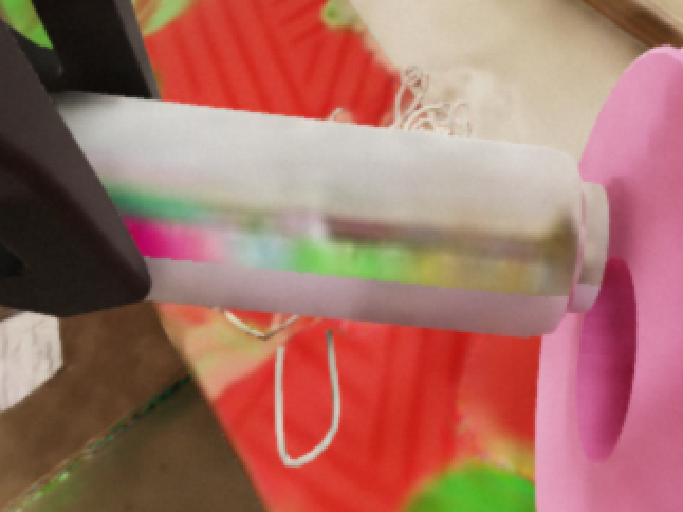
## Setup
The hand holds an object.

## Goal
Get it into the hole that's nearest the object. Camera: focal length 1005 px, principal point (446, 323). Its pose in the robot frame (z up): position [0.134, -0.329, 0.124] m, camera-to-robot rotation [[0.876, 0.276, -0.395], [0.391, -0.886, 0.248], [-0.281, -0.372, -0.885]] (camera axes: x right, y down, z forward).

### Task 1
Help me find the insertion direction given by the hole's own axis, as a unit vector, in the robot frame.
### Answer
[0.85, 0.32, -0.42]
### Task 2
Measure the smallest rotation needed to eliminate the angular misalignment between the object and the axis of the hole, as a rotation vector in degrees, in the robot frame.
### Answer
[0, 0, 0]
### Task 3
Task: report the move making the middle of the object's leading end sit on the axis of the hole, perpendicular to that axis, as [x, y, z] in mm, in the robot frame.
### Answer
[4.8, -14.5, -1.5]
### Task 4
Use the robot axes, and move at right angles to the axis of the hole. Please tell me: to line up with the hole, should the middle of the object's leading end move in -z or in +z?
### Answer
-z
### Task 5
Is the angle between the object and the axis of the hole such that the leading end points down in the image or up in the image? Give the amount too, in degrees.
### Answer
0.5° up
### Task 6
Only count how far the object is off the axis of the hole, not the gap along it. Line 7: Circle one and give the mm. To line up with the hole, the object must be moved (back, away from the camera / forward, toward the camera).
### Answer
Forward, toward the camera, 4.7 mm
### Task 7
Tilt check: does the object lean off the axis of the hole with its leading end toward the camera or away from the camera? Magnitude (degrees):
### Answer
0.2° toward
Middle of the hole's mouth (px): (603, 360)
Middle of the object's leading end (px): (590, 249)
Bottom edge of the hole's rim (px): (591, 463)
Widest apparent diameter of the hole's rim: 209 px
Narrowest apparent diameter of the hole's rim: 58 px
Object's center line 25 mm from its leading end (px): (408, 229)
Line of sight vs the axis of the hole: 74.2°
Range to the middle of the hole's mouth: 13.5 cm
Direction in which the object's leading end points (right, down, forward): [0.99, 0.10, 0.11]
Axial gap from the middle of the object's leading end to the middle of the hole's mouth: 2.3 mm
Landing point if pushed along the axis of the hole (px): (606, 251)
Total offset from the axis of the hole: 15.4 mm
